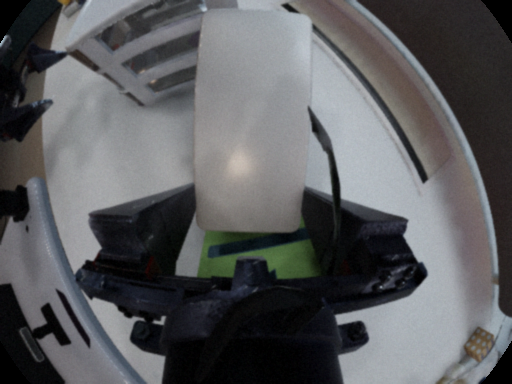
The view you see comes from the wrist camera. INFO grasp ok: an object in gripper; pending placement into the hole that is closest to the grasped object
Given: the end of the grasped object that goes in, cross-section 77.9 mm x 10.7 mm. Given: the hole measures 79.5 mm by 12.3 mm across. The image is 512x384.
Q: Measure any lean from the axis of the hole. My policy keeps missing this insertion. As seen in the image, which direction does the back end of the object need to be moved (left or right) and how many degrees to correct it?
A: Left, 15 degrees

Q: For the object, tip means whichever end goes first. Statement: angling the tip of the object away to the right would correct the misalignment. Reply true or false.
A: true

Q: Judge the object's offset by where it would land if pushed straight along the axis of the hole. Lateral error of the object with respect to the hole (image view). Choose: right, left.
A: Left

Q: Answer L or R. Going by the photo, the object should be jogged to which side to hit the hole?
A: R

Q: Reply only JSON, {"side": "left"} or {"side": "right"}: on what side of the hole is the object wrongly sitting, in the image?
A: {"side": "left"}

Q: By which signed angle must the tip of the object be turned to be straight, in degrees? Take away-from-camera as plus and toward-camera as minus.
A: +10°

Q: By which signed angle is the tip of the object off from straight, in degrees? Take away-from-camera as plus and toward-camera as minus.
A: -10°
